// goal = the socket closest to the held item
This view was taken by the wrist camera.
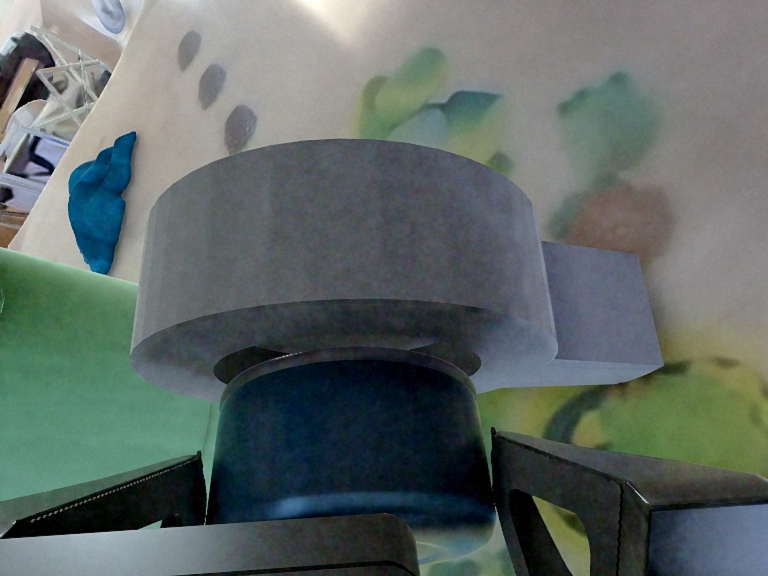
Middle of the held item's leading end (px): (350, 402)
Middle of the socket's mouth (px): (349, 373)
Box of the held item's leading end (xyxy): [221, 344, 476, 443]
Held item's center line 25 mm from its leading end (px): (352, 494)
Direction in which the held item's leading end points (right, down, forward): [-0.05, -0.84, 0.55]
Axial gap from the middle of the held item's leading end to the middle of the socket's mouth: 8 mm
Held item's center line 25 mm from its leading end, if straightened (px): (352, 496)
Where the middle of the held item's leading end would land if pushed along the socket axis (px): (349, 373)
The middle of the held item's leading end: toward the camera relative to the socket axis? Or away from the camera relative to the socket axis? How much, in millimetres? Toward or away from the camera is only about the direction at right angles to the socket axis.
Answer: Toward, 1 mm
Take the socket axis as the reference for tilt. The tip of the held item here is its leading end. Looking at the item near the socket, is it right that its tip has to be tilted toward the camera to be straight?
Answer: Yes
